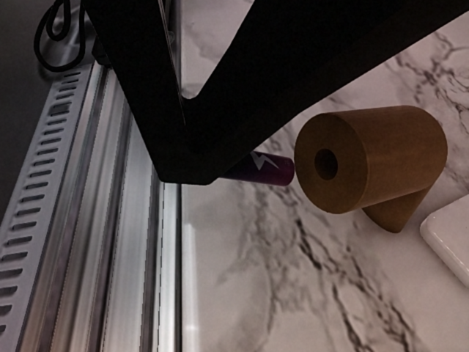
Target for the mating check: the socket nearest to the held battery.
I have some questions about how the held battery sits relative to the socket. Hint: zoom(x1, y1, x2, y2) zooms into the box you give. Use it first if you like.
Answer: zoom(220, 70, 390, 240)
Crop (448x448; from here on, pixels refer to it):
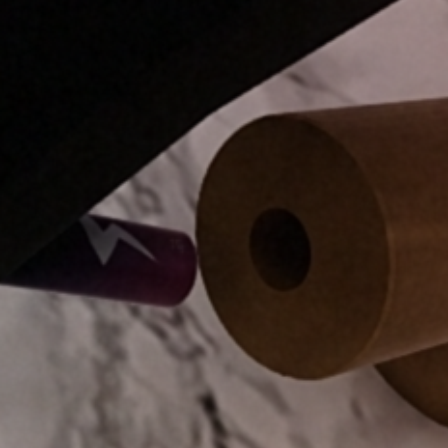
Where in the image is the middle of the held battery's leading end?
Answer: [178, 270]
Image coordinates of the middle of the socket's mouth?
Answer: [278, 249]
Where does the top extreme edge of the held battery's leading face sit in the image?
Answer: [180, 231]
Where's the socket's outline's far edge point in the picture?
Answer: [250, 255]
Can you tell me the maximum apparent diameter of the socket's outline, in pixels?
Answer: 85 px
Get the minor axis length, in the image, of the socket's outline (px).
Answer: 60 px
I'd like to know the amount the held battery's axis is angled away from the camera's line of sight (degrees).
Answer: 56°
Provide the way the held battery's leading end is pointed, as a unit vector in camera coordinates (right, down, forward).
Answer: [0.90, 0.13, 0.41]
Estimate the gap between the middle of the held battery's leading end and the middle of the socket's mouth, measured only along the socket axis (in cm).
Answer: 1.92 cm
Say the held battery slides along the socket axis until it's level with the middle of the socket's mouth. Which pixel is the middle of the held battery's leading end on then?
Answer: [289, 248]
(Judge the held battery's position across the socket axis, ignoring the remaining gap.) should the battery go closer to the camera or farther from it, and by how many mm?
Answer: farther from the camera, 2.1 mm
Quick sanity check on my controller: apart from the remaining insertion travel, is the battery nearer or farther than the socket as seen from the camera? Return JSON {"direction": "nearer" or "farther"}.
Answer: {"direction": "nearer"}
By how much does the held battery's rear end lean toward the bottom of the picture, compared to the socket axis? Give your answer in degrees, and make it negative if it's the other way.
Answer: -17
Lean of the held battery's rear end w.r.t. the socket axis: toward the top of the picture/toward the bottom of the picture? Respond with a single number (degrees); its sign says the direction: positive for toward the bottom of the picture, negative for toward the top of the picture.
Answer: -17
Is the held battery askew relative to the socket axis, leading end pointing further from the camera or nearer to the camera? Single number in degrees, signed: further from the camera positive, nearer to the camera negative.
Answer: -1
